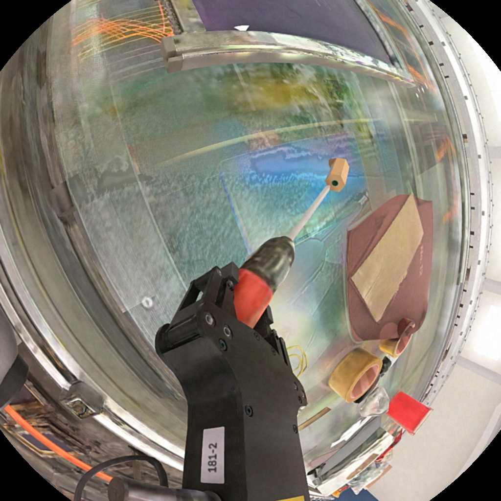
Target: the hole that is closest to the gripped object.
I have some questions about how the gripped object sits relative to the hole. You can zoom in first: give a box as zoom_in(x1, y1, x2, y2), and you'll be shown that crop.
zoom_in(270, 150, 370, 250)
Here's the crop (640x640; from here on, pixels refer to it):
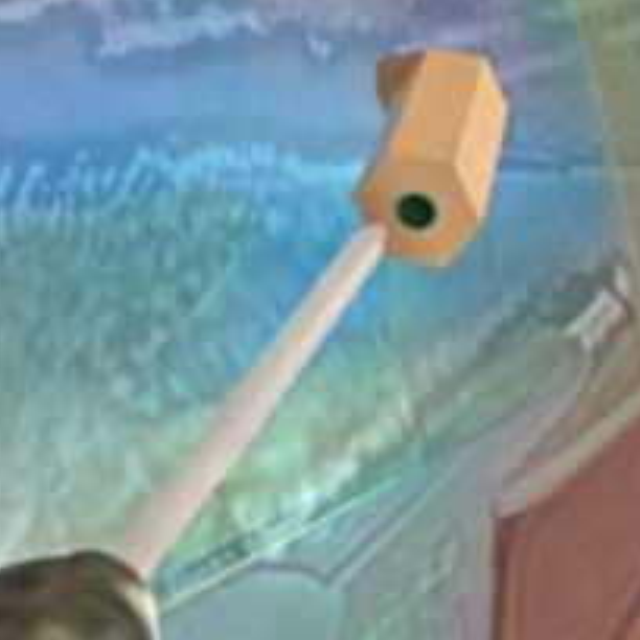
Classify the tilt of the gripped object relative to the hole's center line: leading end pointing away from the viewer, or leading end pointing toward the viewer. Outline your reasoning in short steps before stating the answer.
Leading end at (380, 228)
50 mm back along its center line: (260, 393)
If it were straight, that would be at (319, 383)
The difference has a component of 35.5 px away from the viewer
At about 5.64 px/mm, that's 35.5 / 5.64 = 6.3 mm
Its rear end leans asin(6.3 / 50) = 7° that way, so its leading end points toward the viewer
Answer: toward
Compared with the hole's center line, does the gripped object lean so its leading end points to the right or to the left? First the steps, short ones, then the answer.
Leading end at (380, 228)
50 mm back along its center line: (260, 393)
If it were straight, that would be at (319, 383)
The difference has a component of 52.4 px to the left
At about 6.99 px/mm, that's 52.4 / 6.99 = 7.5 mm
Its rear end leans asin(7.5 / 50) = 9° that way, so its leading end points to the right
Answer: right
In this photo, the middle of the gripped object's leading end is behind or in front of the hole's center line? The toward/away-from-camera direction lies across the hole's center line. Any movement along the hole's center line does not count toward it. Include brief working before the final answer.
Leading end at (380, 228), hole at (415, 211)
Gap along the axis ≈ 2.4 mm
Pushed straight in, it lands at (382, 222)
Its miss has a component of 22.4 px away from the viewer
Scale that way ≈ 5.11 px/mm
Offset = 22.4 / 5.11 = 4.4 mm
Answer: behind
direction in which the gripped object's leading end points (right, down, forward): [0.59, -0.68, 0.45]
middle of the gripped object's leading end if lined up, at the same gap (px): (413, 217)
